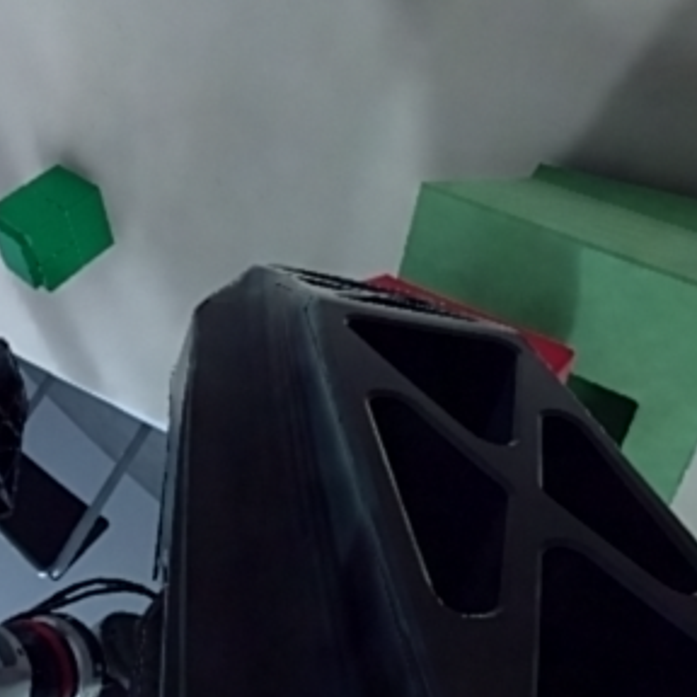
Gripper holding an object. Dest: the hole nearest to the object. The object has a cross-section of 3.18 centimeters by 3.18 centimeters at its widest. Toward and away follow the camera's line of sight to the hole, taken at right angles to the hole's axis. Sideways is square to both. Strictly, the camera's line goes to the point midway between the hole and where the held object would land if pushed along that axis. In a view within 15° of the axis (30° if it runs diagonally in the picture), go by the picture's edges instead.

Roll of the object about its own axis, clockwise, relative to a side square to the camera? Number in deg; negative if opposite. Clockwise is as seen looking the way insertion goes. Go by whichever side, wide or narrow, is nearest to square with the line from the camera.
-31

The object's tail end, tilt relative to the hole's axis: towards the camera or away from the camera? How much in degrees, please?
Towards, 4°

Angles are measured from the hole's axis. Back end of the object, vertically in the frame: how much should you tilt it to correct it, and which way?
5°, up
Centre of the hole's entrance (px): (502, 451)
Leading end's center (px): (445, 403)
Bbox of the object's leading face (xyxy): [337, 271, 577, 528]
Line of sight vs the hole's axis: 34°
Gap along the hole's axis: 6.9 mm
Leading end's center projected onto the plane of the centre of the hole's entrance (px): (467, 391)
